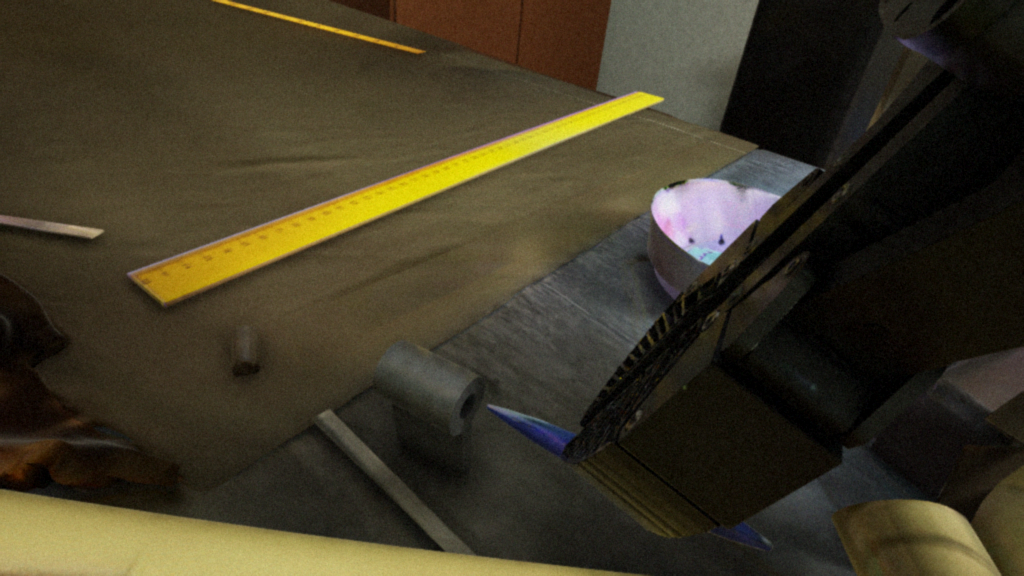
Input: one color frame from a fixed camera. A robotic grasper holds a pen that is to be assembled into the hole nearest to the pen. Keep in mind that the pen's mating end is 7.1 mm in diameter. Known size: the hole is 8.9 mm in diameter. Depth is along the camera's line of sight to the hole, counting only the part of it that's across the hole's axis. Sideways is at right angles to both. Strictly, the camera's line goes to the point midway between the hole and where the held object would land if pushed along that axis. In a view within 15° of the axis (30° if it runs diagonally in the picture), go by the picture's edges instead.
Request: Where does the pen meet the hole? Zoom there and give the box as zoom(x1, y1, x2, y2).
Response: zoom(420, 350, 570, 500)
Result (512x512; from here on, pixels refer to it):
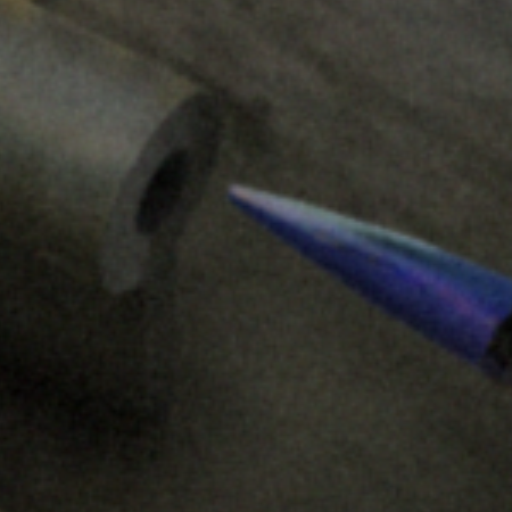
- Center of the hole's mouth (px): (163, 192)
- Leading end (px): (229, 191)
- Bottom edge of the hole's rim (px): (140, 236)
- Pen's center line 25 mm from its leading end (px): (480, 316)
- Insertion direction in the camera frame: [-0.86, -0.35, 0.37]
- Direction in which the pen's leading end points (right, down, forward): [-0.88, -0.37, 0.31]
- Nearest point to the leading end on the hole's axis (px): (221, 222)
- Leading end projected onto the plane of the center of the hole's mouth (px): (170, 161)
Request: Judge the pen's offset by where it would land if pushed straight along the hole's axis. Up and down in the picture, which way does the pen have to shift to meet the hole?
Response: Down
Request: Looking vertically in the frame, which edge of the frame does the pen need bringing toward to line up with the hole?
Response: The bottom edge
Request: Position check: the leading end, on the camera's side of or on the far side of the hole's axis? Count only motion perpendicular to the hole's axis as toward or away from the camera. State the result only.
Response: Camera's side
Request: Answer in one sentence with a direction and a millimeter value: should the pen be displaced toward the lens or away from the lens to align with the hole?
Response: It should be displaced 1.9 mm away from the lens.
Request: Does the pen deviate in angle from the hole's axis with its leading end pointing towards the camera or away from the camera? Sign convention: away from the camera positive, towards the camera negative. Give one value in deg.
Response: -4
